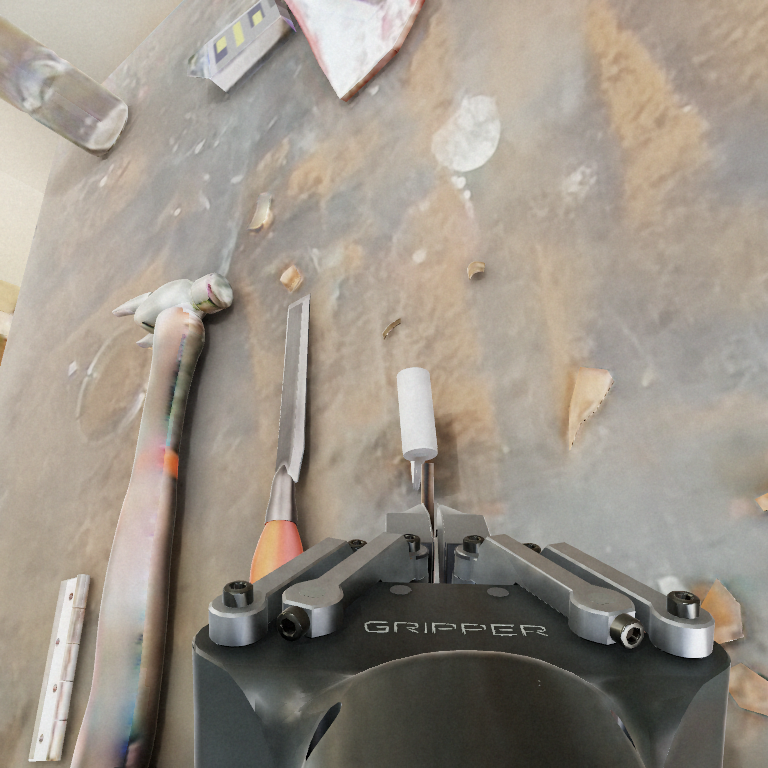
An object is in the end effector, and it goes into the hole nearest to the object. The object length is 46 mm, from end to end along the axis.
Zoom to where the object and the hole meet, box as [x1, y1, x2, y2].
[380, 430, 490, 540]
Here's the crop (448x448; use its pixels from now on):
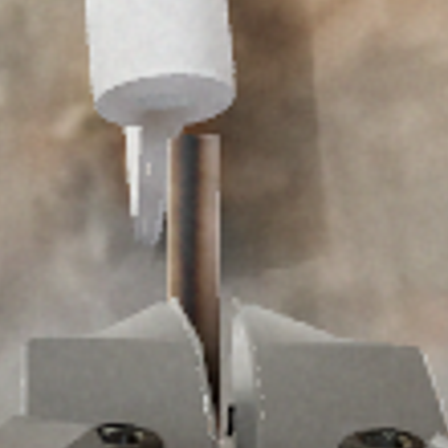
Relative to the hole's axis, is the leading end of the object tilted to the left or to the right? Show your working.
Leading end at (193, 137)
10 mm back along its center line: (195, 246)
If it were straight, that would be at (203, 246)
The difference has a component of 8.8 px to the left
At about 11.65 px/mm, that's 8.8 / 11.65 = 0.8 mm
Its rear end leans asin(0.8 / 10) = 5° that way, so its leading end points to the right
Answer: right
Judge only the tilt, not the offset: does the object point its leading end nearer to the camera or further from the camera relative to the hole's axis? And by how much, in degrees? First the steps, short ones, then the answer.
If it were straight, the object would be seen about 69° from end-on
It's seen about 68° from end-on
Its rear end leans 69 - 68 = 1° nearer to the camera, so its leading end points further from the camera
Answer: further, 1°
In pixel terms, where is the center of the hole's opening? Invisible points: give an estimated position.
(165, 101)
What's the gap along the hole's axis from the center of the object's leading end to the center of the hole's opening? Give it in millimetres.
3.5 mm
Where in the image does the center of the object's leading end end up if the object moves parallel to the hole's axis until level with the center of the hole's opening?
(189, 100)
